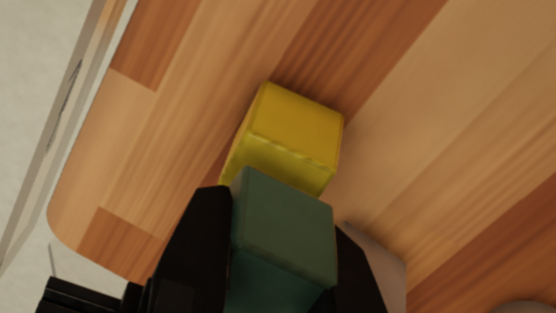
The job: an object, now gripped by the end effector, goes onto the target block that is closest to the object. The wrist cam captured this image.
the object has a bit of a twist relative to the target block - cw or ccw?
cw

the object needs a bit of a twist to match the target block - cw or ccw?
ccw

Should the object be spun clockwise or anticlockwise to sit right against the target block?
anticlockwise

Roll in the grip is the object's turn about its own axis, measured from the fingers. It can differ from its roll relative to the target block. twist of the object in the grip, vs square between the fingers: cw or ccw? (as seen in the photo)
cw

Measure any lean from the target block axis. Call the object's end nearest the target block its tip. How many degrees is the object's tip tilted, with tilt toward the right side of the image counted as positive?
-8.0°

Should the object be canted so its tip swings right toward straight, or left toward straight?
Right

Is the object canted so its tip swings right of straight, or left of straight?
Left
